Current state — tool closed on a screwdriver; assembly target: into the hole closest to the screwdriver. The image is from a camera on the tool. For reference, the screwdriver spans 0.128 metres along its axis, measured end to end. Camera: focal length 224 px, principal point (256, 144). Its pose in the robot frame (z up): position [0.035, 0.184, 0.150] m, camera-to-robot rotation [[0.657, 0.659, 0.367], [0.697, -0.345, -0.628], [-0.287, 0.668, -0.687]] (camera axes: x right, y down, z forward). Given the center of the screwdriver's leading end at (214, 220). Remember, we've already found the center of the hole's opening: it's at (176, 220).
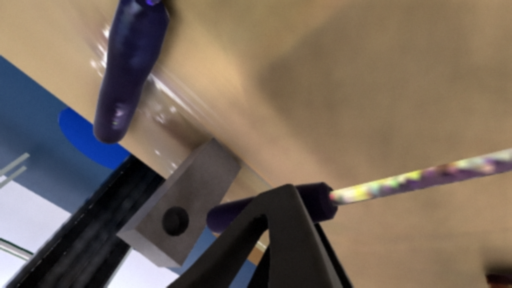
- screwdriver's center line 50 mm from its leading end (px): (315, 200)
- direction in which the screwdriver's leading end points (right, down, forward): [-0.77, 0.32, 0.55]
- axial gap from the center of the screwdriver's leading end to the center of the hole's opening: 30.6 mm
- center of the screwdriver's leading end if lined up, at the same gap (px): (208, 212)
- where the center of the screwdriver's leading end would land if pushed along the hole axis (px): (182, 227)
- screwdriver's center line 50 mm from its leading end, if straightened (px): (306, 199)

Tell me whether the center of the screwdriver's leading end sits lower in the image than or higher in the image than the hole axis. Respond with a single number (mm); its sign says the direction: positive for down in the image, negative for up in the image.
4.2

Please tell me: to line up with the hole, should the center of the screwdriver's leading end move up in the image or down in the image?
up

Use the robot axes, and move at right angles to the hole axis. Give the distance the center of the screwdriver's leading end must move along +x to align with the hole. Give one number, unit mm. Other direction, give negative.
-4.9

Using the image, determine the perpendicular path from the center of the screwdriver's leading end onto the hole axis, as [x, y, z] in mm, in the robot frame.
[-4.9, 0.0, -1.2]

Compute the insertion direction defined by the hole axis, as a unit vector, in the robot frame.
[0.00, -1.00, 0.00]

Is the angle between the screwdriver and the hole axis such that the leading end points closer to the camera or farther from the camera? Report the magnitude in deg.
closer, 6°

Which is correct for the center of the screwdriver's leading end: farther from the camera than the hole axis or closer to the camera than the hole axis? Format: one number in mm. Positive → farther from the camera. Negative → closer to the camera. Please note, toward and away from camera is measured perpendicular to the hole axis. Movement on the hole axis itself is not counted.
2.8

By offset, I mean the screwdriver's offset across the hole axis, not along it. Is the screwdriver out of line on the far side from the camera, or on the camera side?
On the far side from the camera, 2.8 mm.
